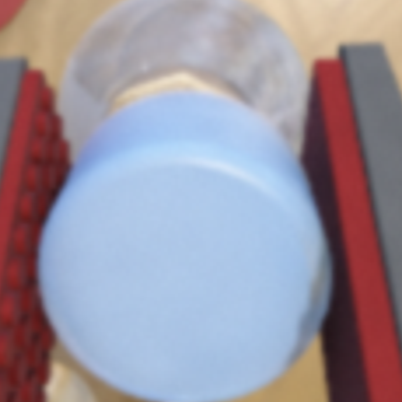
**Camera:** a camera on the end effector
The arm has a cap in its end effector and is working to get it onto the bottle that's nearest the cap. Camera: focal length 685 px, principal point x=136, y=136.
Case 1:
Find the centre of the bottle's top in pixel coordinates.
x=172, y=167
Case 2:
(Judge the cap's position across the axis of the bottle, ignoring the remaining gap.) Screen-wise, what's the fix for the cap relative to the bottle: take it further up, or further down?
Take it further up on the screen.
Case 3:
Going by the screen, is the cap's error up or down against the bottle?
The error is down on the screen.
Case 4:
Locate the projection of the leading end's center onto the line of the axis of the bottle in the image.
x=168, y=188
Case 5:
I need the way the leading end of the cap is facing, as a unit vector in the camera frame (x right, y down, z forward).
[0.10, -0.29, 0.95]
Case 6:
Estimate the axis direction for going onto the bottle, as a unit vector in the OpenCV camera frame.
[0.09, -0.16, 0.98]
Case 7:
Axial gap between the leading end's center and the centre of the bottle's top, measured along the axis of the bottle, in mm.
Hard to tell from nearly end-on: probably 6 to 18 mm. A side view would help.
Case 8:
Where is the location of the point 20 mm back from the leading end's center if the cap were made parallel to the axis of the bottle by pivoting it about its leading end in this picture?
x=183, y=253
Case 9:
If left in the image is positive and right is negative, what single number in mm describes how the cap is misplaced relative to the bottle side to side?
-2.5 mm
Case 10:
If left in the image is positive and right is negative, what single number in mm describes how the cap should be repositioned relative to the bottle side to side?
+2.5 mm
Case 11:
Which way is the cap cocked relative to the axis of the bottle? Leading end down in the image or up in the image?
Up
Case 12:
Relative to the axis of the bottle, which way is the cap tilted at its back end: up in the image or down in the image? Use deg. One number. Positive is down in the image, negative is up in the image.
7.6
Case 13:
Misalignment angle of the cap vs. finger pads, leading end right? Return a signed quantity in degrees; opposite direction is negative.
0.1
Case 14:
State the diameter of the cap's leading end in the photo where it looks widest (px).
239 px
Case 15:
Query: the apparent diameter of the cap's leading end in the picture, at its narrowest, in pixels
219 px
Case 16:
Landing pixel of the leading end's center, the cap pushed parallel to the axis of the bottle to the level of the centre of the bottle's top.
x=188, y=181
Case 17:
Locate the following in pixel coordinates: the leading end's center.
x=186, y=204
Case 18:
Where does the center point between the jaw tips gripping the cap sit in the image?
x=183, y=132
